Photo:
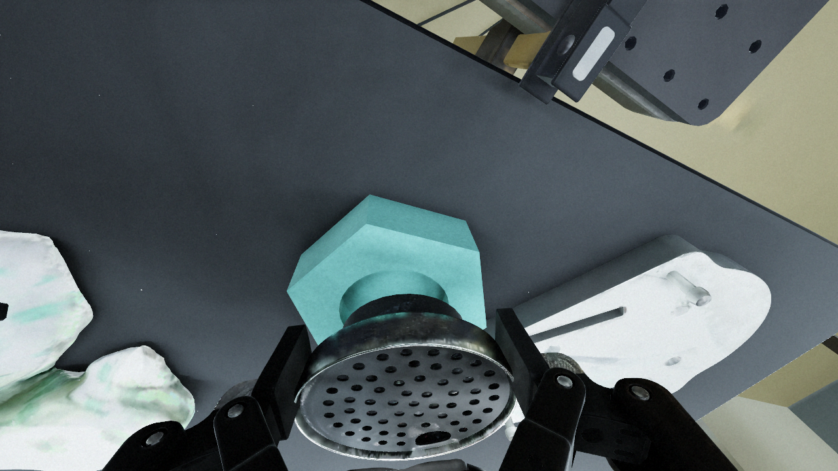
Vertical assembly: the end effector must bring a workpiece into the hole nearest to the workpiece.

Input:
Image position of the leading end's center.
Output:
(404, 337)

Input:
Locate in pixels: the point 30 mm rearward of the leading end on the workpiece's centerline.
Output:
(407, 396)

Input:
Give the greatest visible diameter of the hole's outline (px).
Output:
110 px

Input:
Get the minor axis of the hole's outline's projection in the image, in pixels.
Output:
77 px

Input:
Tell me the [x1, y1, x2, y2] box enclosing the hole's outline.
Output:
[339, 269, 449, 346]

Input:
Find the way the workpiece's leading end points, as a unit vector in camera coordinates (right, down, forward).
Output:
[-0.09, -0.56, 0.83]

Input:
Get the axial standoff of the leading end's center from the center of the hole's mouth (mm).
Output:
32 mm

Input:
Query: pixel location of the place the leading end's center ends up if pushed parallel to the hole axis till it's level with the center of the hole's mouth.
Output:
(401, 293)

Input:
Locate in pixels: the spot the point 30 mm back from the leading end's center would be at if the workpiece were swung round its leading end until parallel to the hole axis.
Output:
(407, 395)

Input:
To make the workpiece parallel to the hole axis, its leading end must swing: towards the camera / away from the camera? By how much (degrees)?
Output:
away, 1 degree

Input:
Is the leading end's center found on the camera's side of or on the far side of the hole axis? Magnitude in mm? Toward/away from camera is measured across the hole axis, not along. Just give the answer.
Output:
camera's side, 15 mm

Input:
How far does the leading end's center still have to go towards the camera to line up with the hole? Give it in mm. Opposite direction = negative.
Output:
-15

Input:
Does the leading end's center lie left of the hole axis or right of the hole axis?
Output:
right

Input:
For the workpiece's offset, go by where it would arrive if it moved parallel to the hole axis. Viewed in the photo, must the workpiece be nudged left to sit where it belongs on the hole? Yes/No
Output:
Yes

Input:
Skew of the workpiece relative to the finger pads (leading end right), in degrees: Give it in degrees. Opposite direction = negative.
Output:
-1
